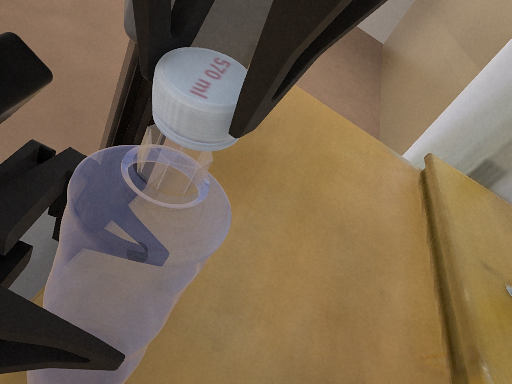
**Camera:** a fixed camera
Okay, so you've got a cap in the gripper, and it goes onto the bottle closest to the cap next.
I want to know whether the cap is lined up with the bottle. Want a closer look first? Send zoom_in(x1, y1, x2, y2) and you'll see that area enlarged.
zoom_in(90, 30, 290, 230)
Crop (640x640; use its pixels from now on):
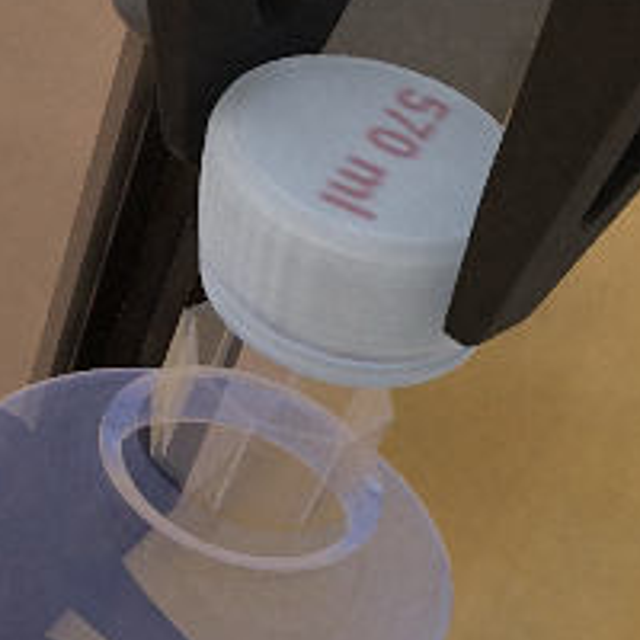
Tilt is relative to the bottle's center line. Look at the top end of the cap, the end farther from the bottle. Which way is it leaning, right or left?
Left
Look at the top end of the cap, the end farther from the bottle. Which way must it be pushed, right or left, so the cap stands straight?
Right
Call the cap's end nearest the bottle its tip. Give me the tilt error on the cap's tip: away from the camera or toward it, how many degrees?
Away from the camera, 10°
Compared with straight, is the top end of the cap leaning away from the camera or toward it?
Toward
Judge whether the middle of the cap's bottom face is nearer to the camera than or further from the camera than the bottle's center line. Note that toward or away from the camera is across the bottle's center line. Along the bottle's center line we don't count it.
Nearer
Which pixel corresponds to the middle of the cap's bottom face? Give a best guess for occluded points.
[348, 284]
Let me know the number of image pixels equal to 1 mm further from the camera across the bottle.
4.8
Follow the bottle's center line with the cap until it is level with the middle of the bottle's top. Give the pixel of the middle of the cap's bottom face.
[298, 390]
